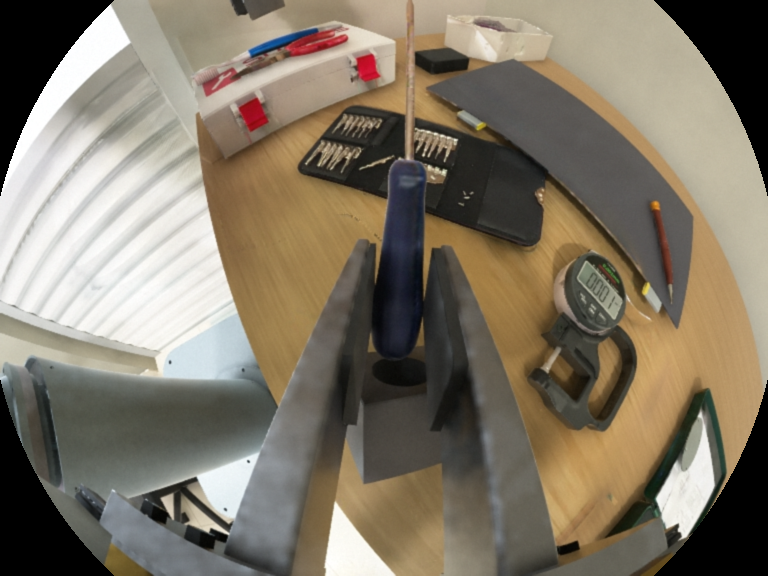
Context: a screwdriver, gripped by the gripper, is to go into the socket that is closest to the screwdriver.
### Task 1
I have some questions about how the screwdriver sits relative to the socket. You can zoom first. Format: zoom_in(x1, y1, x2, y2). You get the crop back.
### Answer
zoom_in(240, 140, 520, 420)
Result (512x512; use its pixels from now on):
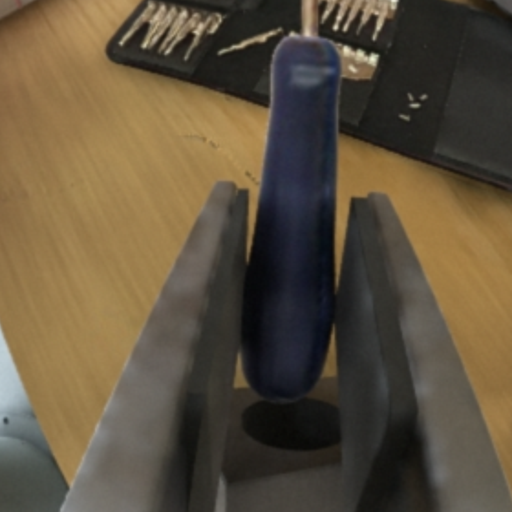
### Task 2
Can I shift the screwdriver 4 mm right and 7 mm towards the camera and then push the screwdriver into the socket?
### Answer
No. Tilt the screwdriver's back end 4.5° away from the camera, pivoting on its leading end. Then make that move, and push it straight in.
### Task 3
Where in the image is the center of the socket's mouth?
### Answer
(296, 421)
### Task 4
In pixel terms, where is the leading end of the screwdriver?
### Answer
(279, 393)
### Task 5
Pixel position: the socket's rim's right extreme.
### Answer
(351, 423)
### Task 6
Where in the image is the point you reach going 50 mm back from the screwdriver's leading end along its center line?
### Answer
(296, 150)
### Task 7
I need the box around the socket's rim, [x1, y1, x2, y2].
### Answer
[239, 396, 351, 450]
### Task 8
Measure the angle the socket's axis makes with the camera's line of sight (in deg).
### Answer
61.0°
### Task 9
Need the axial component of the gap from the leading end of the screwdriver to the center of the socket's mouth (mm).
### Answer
3 mm
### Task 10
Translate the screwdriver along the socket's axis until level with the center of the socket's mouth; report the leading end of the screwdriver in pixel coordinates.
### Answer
(279, 405)
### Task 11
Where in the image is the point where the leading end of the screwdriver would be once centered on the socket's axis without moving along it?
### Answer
(297, 408)
